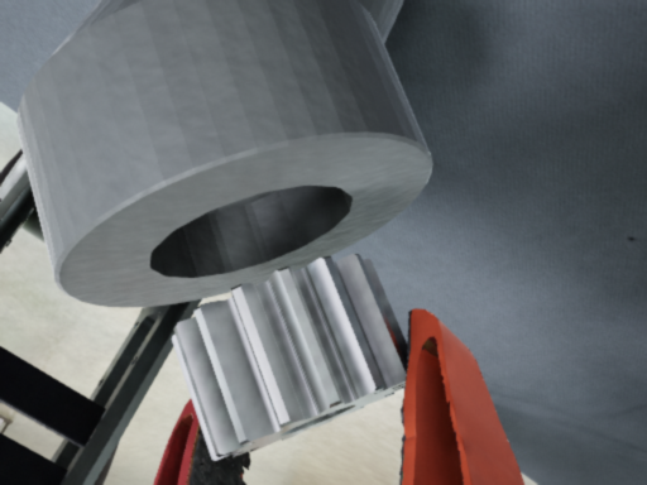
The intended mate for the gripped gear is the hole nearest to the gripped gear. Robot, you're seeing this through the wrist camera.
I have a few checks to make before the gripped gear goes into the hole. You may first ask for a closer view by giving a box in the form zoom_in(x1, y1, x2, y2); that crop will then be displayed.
zoom_in(10, 105, 390, 485)
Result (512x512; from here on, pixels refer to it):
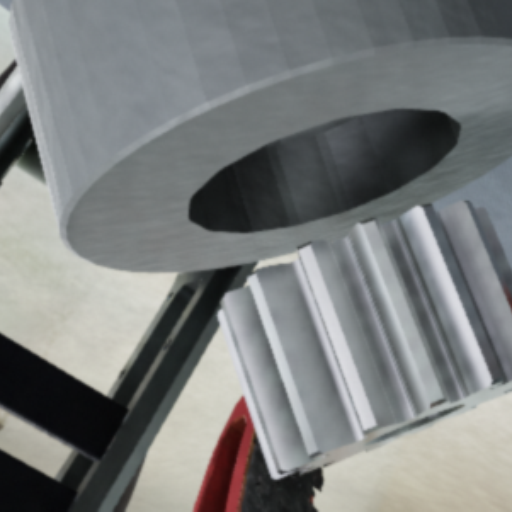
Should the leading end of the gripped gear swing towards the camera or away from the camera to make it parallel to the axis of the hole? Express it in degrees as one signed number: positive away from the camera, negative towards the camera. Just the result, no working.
0
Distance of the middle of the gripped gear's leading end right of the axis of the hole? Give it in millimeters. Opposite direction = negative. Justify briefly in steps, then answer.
Leading end at x=353, y=262, hole at x=327, y=176
Gap along the axis ≈ 14.1 mm
Pushed straight in, it lands at x=325, y=177
Its miss has a component of 2.8 px left
Scale that way ≈ 6.58 px/mm
Offset = 2.8 / 6.58 = 0.4 mm
Final answer: -0.4
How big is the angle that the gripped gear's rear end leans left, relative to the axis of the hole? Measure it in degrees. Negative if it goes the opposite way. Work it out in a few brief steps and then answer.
Leading end at x=353, y=262
20 mm back along its center line: x=402, y=390
If it were straight, that would be at x=397, y=391
The difference has a component of 5.4 px right
At about 7.01 px/mm, that's 5.4 / 7.01 = 0.8 mm
Its rear end leans asin(0.8 / 20) = 2° that way, so its leading end points left
Final answer: -2
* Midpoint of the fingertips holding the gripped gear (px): x=404, y=323
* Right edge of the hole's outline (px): x=461, y=131
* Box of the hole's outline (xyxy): [188, 109, 459, 232]
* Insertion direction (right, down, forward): [-0.33, -0.90, 0.28]
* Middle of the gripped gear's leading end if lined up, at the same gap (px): x=356, y=261
